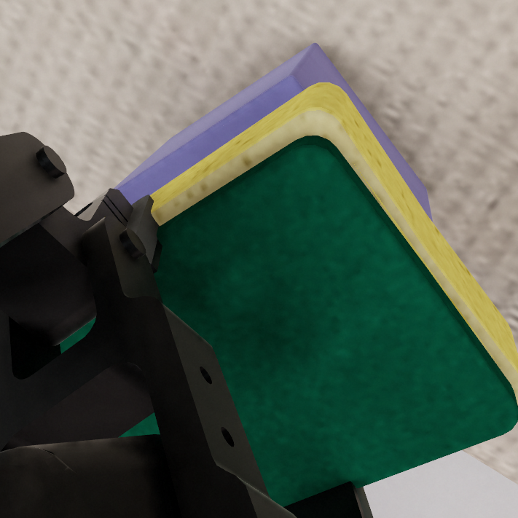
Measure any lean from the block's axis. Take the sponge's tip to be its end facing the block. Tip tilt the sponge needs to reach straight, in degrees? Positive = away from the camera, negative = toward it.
+4°

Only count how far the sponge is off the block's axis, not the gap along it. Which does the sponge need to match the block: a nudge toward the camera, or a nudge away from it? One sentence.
It needs a nudge toward the camera.

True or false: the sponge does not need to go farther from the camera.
True
